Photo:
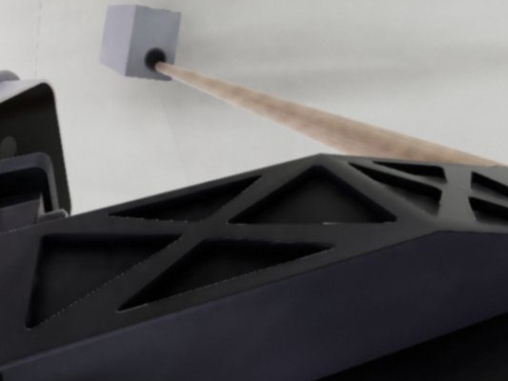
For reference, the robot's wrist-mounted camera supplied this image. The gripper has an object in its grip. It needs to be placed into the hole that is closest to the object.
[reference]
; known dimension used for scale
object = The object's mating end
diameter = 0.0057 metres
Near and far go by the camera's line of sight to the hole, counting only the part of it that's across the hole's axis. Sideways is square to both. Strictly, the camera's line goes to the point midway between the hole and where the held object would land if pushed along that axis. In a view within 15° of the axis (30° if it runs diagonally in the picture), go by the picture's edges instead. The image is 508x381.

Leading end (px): (159, 66)
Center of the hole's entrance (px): (155, 59)
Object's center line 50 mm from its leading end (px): (208, 84)
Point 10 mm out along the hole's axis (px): (163, 62)
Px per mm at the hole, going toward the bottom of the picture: 2.0
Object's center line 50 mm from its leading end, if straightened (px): (209, 85)
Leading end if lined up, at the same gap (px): (158, 60)
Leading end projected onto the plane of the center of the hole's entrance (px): (156, 65)
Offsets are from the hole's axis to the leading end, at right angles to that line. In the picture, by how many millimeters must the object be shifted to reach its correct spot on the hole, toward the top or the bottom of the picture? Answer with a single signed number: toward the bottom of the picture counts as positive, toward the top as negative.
-2.5 mm
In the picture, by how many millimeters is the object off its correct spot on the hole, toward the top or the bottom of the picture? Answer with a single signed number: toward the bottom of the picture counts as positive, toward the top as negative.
+2.5 mm
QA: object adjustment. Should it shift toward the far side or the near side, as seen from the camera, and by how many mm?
Near side, 1.7 mm
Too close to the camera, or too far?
Too far.
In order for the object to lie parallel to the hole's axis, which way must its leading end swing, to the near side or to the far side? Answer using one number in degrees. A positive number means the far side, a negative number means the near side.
0
